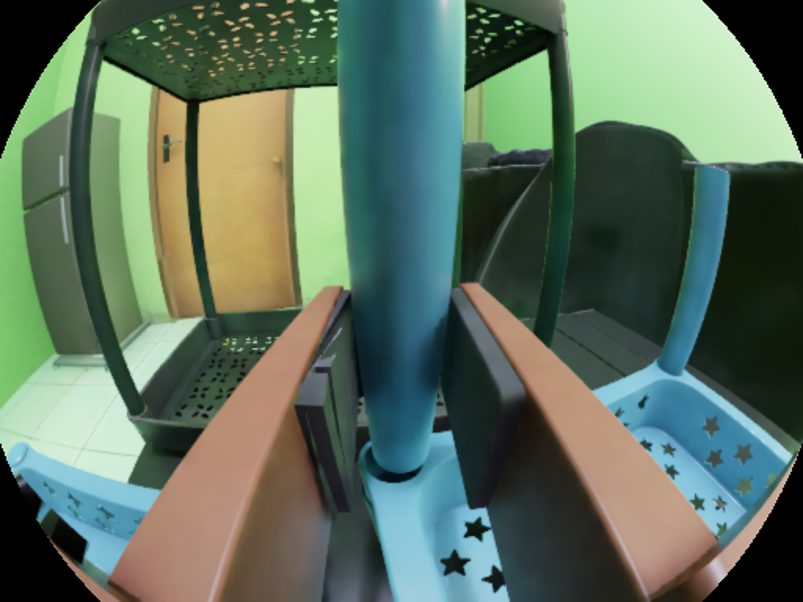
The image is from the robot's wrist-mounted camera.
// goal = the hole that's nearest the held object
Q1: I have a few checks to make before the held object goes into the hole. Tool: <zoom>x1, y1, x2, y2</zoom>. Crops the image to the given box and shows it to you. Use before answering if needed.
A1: <zoom>240, 230, 530, 520</zoom>
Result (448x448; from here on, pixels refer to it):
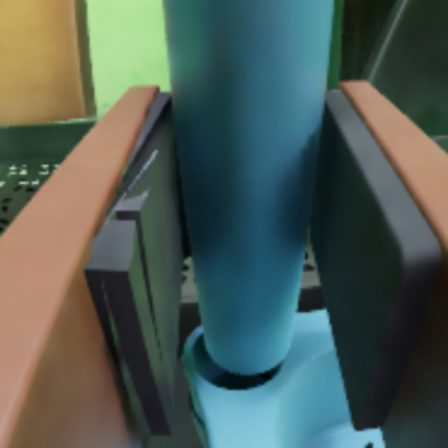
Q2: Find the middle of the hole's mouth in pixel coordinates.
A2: (237, 352)
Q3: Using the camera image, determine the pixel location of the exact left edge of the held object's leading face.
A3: (205, 340)
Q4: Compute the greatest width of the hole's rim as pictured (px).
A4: 92 px
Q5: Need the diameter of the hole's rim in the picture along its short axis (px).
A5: 69 px
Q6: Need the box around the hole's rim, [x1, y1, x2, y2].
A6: [191, 320, 283, 389]
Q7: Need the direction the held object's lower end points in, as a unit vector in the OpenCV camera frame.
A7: [0.00, 0.88, 0.48]
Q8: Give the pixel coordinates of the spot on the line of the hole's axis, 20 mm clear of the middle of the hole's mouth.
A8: (236, 286)
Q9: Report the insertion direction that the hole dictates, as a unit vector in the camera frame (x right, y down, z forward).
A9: [-0.01, 0.93, 0.36]
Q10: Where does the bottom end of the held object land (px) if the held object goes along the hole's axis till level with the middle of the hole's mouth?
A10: (247, 351)
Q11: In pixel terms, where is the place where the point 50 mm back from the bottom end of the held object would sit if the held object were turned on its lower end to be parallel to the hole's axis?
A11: (249, 115)
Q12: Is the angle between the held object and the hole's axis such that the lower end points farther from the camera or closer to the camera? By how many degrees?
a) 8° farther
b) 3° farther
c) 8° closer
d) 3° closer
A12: a
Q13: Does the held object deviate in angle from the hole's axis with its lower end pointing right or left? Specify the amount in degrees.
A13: 0°
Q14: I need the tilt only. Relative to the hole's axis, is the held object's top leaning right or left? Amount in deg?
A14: 0°
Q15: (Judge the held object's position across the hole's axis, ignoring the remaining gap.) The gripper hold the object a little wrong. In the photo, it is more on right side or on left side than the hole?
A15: Right side
